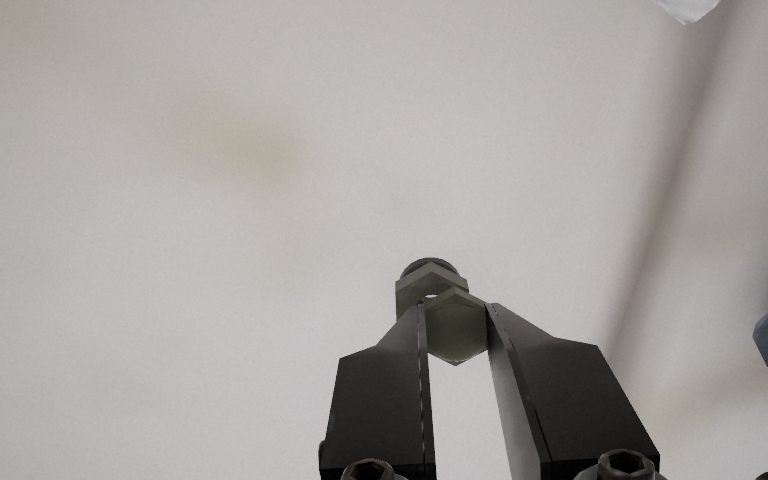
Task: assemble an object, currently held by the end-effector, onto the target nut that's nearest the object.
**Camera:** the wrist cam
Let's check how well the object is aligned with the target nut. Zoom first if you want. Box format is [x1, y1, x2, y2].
[340, 220, 530, 410]
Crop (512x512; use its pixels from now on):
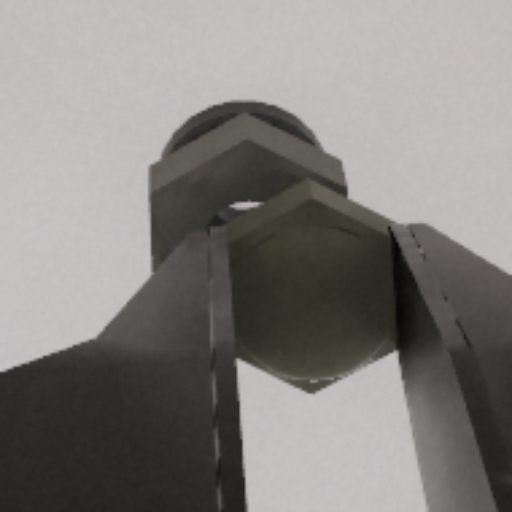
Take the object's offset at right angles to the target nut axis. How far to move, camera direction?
2 mm toward the camera.
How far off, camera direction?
2 mm too far from the camera.
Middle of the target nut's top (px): [250, 247]
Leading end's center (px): [307, 271]
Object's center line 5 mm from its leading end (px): [313, 305]
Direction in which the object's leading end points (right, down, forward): [0.02, -0.35, 0.94]
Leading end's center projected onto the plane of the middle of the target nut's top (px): [305, 259]
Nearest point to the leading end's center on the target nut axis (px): [251, 259]
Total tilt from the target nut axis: 0°
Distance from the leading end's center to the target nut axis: 4 mm
